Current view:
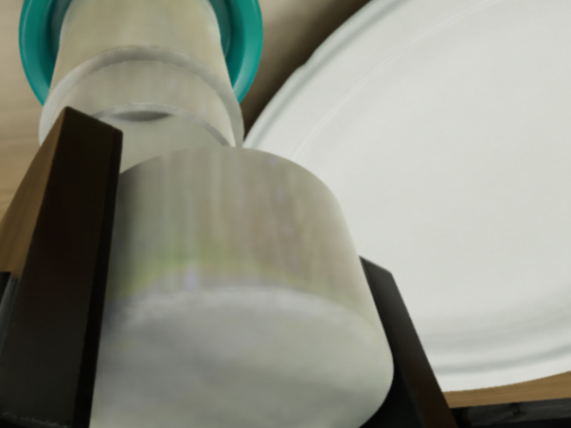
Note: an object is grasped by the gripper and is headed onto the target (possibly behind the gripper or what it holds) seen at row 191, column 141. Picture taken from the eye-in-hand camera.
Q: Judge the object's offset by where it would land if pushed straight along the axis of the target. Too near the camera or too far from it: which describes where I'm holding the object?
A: Too near the camera.

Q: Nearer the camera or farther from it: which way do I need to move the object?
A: Farther from it.

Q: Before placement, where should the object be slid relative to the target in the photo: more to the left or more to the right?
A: It should be slid more to the left.

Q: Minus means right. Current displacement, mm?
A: -8 mm
